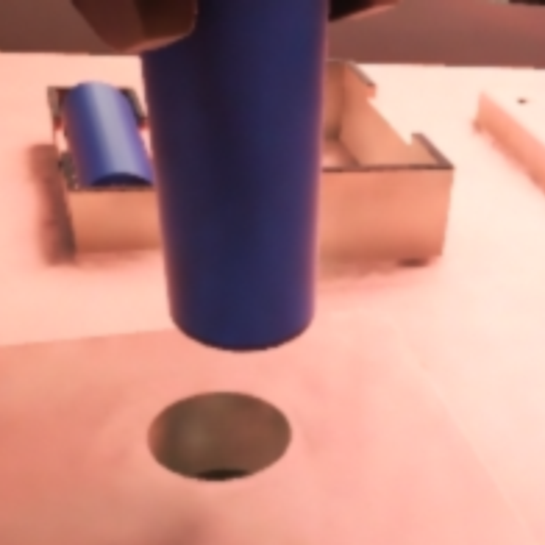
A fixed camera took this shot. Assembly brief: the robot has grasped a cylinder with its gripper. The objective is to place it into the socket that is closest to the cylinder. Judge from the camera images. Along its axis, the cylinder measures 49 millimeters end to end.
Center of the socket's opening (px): (220, 433)
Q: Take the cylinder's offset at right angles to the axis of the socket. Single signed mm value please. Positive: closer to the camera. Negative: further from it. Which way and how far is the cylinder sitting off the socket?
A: 2
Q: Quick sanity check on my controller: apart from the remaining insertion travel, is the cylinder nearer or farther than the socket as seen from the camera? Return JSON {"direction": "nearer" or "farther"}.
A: {"direction": "nearer"}
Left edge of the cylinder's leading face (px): (168, 307)
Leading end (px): (243, 307)
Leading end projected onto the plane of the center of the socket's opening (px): (245, 443)
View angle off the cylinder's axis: 50 degrees
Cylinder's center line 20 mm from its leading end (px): (238, 145)
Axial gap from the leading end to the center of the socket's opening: 20 mm
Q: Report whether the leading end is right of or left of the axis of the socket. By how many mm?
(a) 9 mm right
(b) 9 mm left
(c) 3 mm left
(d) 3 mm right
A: d
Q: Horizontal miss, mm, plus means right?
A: 3 mm
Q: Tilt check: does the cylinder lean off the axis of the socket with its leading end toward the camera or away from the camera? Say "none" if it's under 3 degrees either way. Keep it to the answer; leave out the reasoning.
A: Away
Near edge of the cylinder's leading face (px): (246, 355)
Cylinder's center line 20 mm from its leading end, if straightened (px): (241, 133)
